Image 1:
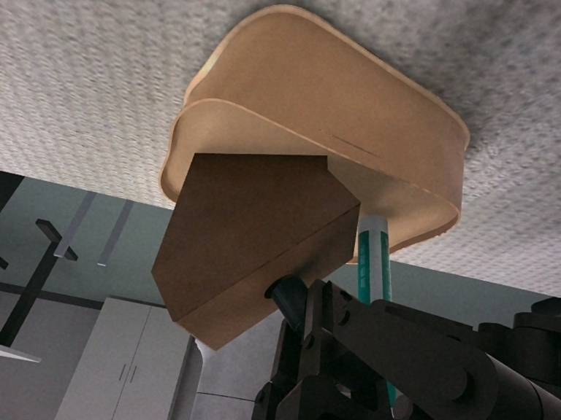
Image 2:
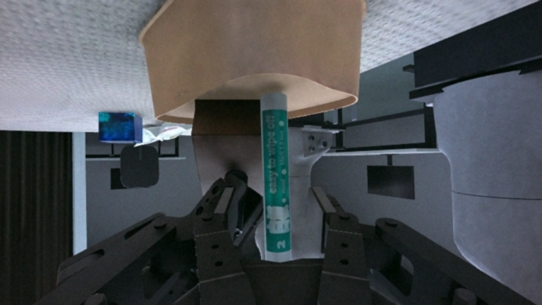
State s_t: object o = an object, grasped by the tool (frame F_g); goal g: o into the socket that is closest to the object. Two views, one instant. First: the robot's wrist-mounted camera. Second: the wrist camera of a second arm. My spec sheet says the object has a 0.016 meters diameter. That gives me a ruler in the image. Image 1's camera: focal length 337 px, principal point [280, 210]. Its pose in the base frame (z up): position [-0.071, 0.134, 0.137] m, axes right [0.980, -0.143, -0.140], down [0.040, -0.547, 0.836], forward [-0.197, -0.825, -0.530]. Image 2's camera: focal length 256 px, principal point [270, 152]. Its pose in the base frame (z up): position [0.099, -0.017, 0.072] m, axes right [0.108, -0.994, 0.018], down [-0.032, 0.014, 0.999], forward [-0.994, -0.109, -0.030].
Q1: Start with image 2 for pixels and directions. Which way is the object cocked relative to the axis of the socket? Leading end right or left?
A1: right
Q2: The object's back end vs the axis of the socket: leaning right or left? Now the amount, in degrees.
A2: 6 degrees left
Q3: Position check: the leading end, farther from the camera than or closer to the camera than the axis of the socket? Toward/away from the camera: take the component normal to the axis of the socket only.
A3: closer
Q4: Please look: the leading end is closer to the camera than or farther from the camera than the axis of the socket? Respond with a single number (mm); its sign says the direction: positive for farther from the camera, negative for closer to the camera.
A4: -2.0
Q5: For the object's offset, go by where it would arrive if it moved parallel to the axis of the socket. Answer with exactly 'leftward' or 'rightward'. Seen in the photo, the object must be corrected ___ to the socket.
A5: leftward
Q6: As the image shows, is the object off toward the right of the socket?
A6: Yes
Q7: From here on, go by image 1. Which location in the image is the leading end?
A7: [286, 287]
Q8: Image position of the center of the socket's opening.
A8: [280, 286]
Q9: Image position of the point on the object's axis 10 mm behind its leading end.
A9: [298, 304]
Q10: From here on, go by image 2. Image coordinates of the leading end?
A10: [237, 177]
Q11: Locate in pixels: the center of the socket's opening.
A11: [235, 176]
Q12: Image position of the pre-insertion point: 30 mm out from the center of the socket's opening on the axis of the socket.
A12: [236, 211]
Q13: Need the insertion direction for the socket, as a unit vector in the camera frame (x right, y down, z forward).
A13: [-0.09, -0.73, 0.67]
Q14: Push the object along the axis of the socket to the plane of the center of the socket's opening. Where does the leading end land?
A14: [237, 175]
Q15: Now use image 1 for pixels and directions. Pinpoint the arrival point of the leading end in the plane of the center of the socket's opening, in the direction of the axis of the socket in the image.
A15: [284, 285]
